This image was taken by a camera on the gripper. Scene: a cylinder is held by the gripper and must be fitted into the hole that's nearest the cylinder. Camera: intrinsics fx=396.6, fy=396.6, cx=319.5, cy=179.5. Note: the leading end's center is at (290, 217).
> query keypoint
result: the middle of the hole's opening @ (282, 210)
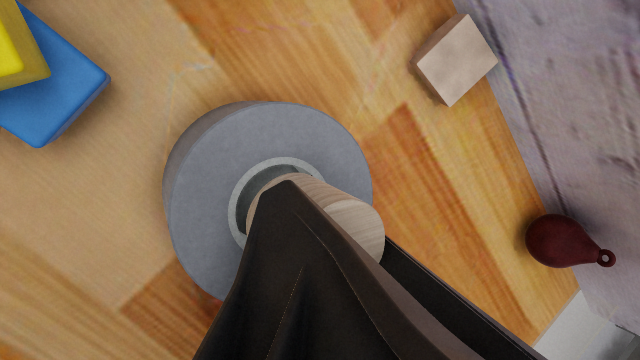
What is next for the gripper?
Swing the cylinder's back end 8 degrees left and 5 degrees up in the image, pivoting on its leading end. Then slide it straight in.

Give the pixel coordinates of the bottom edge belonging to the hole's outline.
(282, 254)

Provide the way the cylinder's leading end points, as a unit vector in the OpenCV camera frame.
[-0.53, -0.26, 0.81]

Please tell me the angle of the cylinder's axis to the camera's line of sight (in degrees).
35 degrees

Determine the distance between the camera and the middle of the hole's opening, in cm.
13.8 cm

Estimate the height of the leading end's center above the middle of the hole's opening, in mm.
9.2 mm

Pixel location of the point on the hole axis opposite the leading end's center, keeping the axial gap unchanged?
(291, 217)

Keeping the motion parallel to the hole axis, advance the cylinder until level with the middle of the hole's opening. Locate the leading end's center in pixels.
(280, 210)

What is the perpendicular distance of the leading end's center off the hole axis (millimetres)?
0.4 mm
